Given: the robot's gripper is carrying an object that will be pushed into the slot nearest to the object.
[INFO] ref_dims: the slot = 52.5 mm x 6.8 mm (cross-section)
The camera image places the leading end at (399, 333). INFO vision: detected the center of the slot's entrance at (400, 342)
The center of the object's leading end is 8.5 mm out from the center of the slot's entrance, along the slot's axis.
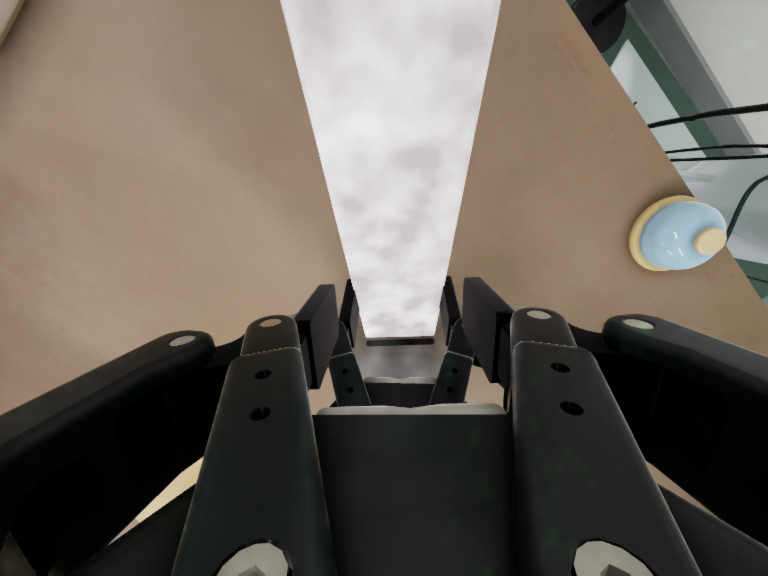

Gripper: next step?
Swing the object's back end 24.0° further from the camera, pivoting on its leading end. Then slide it straight in.
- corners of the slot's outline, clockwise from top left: (366, 340), (434, 338), (435, 344), (365, 346)
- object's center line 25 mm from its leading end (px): (399, 318)
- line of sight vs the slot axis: 47.2°
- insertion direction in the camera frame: [0.05, 0.84, 0.54]
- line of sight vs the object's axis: 24.7°
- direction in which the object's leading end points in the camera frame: [0.05, 0.55, 0.83]
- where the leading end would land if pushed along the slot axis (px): (400, 342)
